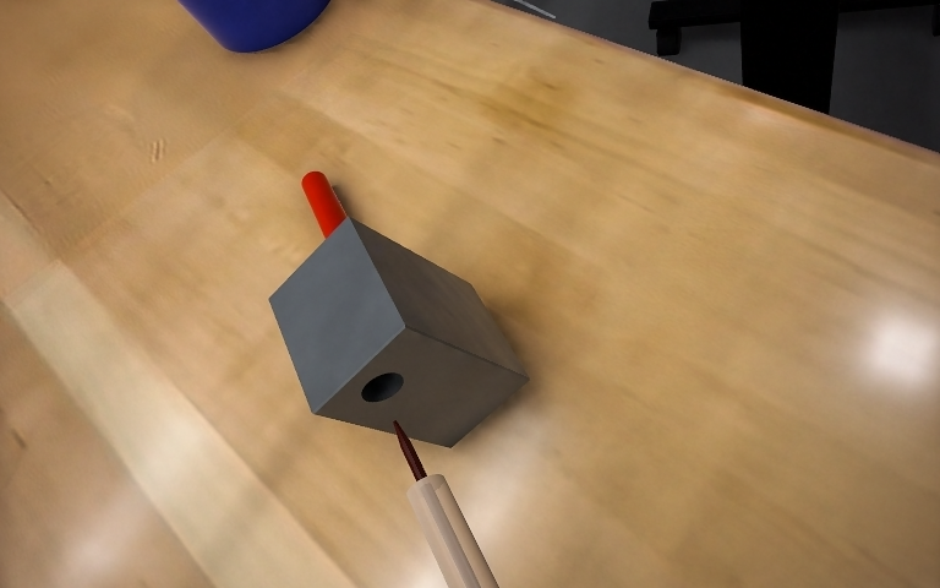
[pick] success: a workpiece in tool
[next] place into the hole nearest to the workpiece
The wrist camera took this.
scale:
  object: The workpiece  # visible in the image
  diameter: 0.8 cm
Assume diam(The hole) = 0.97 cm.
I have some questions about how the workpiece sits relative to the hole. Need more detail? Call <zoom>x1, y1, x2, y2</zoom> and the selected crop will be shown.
<zoom>270, 310, 480, 520</zoom>
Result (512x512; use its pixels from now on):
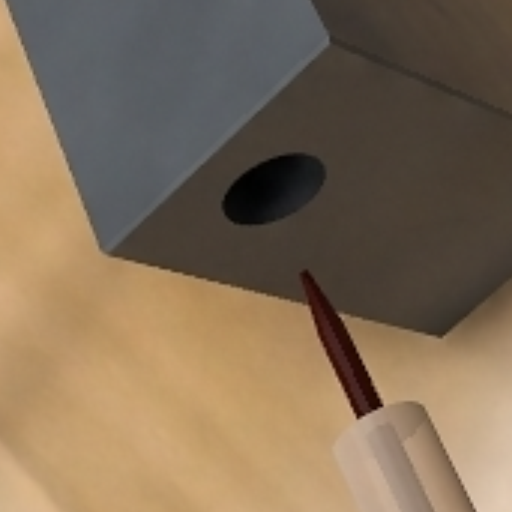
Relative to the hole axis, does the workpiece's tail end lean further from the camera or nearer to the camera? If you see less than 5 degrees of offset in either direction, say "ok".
ok
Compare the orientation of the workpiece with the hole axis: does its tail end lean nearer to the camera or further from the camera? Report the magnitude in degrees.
0 degrees
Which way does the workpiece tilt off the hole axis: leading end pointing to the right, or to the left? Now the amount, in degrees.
left, 1 degree
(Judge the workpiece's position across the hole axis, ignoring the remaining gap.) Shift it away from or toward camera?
Away
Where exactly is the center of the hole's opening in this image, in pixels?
(274, 190)
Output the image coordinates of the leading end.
(304, 273)
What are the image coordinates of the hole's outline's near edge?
(261, 162)
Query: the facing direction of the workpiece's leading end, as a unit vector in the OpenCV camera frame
[-0.43, -0.69, 0.58]
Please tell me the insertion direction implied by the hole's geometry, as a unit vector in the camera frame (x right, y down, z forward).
[-0.42, -0.69, 0.59]
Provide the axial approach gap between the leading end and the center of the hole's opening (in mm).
9.7 mm
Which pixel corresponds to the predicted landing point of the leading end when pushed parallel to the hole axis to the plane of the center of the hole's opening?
(263, 185)
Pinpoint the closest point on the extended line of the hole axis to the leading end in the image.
(315, 277)
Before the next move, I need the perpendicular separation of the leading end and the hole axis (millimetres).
1.6 mm
